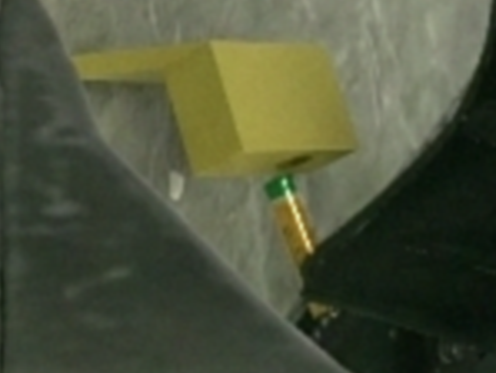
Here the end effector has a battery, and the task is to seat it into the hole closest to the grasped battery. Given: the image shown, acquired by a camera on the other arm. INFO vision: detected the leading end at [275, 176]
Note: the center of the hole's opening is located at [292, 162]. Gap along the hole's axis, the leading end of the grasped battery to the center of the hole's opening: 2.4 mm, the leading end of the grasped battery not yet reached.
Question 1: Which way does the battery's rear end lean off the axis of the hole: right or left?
Right
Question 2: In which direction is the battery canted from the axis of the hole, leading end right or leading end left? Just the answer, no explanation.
Left
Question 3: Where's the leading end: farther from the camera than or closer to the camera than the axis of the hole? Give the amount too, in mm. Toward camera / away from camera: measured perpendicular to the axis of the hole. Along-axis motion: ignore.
Hard to tell from this view: probably between 7.0 mm closer and 13.0 mm farther. A closer look or another angle would help.
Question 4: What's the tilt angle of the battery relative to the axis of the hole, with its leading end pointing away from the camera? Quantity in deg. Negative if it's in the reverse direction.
-7
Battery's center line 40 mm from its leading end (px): [325, 301]
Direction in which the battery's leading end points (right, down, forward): [-0.34, -0.88, 0.32]
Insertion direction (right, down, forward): [-0.25, -0.86, 0.44]
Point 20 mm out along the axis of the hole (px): [312, 225]
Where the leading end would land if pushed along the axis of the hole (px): [273, 168]
